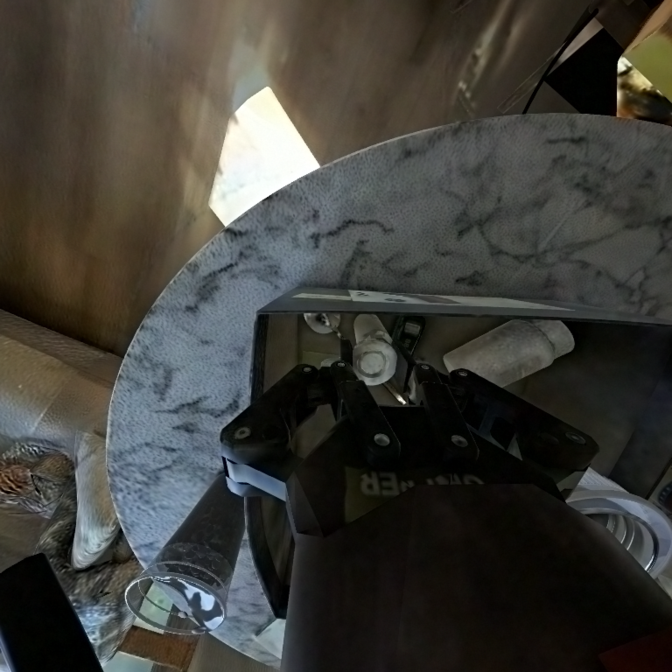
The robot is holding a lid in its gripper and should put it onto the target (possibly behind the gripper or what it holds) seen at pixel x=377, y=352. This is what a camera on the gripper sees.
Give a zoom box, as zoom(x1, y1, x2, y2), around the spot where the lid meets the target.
zoom(310, 310, 410, 410)
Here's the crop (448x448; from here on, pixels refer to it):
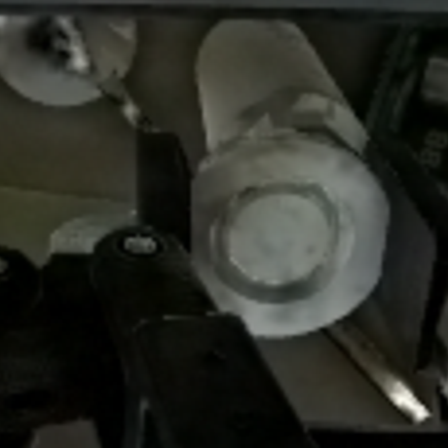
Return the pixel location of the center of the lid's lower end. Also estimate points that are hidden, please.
(268, 206)
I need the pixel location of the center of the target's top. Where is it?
(300, 188)
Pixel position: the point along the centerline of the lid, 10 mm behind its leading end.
(278, 235)
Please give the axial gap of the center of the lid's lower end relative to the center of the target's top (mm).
1.8 mm
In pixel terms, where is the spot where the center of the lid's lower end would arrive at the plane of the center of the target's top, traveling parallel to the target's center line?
(267, 201)
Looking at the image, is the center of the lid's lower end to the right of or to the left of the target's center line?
Left
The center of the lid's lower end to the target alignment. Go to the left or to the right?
Right
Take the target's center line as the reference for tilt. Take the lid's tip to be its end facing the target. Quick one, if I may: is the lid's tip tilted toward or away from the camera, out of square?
Toward
